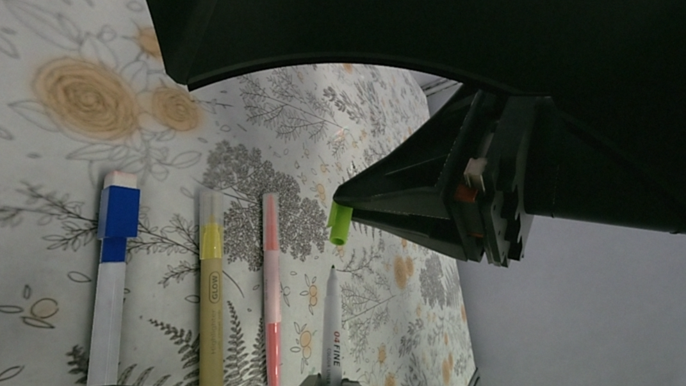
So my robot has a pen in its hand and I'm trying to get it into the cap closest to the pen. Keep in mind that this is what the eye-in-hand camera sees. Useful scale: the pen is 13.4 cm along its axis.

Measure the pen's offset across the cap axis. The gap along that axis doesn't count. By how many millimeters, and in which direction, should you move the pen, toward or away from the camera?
11.3 mm toward the camera
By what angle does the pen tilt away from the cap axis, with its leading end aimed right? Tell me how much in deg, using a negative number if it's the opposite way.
-9
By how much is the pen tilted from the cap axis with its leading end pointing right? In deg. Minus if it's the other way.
-9
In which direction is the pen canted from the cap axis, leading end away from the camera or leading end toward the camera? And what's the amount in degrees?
10° away
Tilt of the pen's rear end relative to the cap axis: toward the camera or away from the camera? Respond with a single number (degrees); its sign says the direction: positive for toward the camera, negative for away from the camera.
10
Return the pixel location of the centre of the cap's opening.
[337, 241]
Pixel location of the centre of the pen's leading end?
[333, 264]
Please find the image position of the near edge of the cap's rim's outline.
[338, 238]
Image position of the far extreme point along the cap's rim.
[336, 244]
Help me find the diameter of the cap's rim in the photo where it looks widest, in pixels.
13
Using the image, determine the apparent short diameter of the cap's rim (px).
6
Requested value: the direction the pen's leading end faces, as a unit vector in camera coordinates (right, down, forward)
[0.04, -0.71, 0.70]
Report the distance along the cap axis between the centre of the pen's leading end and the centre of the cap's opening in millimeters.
11.2 mm
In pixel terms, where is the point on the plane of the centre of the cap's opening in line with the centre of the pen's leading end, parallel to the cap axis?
[336, 249]
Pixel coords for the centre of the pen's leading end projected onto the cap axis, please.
[334, 257]
